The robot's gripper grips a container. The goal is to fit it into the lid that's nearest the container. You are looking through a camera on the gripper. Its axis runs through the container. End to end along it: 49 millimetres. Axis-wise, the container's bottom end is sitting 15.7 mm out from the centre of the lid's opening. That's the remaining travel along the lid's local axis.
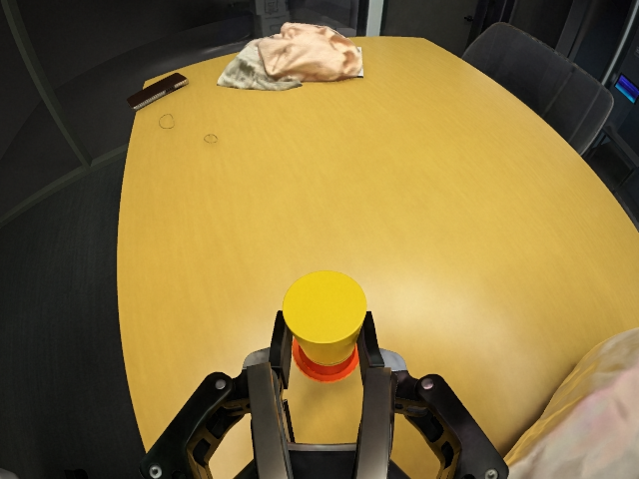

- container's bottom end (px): (328, 341)
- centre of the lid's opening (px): (327, 347)
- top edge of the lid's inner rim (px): (326, 320)
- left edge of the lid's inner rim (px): (298, 347)
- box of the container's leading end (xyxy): [301, 317, 355, 366]
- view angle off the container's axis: 22°
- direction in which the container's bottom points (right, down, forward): [0.07, 0.68, 0.73]
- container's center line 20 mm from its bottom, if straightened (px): (330, 334)
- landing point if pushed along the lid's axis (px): (327, 345)
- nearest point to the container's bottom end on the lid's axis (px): (328, 343)
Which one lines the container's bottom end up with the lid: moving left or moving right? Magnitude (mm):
0 mm
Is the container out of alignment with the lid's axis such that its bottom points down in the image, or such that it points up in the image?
down
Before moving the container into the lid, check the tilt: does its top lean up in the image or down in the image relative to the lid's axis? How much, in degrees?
11° up
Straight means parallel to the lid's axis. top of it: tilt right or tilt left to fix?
right
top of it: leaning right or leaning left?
left
